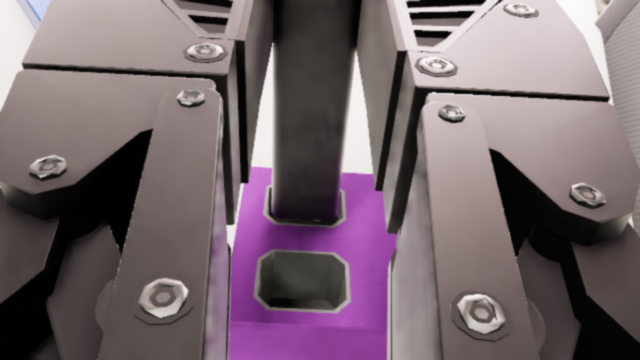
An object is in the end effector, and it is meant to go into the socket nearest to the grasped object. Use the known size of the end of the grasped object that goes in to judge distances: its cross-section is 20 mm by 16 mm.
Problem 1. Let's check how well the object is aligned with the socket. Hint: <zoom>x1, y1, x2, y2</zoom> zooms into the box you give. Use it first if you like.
<zoom>150, 30, 460, 340</zoom>
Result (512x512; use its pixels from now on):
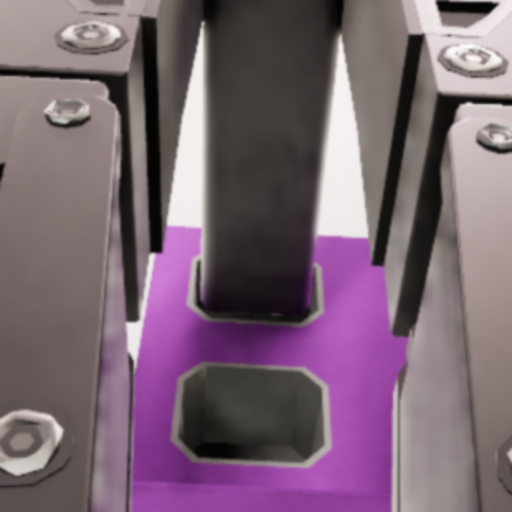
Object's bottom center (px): [255, 295]
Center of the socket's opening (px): [256, 285]
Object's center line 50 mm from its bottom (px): [270, 55]
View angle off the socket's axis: 48.5°
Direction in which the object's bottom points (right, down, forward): [-0.06, 0.78, 0.63]
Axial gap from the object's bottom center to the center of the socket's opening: 1 mm
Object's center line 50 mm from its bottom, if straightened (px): [275, 56]
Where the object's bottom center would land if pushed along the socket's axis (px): [254, 301]
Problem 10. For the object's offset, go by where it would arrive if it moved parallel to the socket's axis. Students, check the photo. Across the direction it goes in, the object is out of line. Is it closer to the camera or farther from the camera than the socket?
Closer
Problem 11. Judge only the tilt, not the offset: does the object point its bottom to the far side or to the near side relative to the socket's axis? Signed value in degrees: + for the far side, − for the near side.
-0.2
